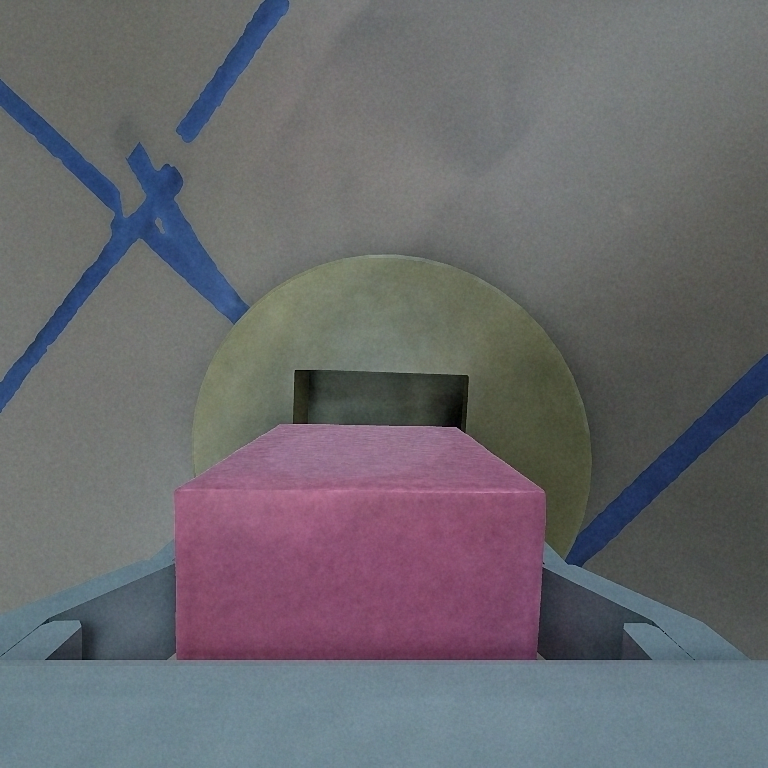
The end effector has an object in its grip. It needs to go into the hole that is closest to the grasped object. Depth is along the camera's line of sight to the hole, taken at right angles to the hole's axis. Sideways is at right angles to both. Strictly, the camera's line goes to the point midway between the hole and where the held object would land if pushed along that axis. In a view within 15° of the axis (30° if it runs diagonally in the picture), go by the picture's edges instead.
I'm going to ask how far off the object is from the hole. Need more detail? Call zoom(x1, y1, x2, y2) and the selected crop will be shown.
zoom(140, 240, 610, 710)
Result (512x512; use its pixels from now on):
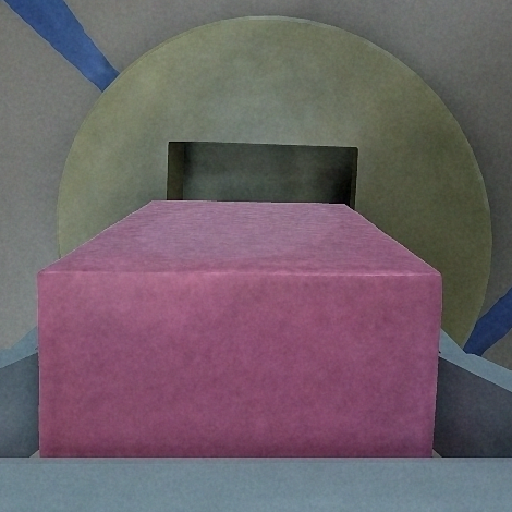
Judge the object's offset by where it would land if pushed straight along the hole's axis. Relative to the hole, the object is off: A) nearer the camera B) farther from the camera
B
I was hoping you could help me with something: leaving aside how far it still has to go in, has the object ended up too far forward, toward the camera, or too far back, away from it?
back
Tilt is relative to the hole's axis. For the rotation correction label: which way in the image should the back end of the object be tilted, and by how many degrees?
Left, 9°
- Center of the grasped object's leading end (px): (246, 296)
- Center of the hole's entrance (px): (256, 239)
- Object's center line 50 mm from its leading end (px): (239, 425)
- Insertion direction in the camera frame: [0.13, -0.04, 0.99]
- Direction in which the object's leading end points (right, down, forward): [-0.03, -0.05, 1.00]
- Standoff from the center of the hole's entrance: 0.72 cm
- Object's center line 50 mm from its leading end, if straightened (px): (190, 422)
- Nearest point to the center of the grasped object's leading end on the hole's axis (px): (252, 245)
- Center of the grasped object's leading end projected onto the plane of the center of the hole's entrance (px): (250, 287)
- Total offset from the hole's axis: 1.60 cm
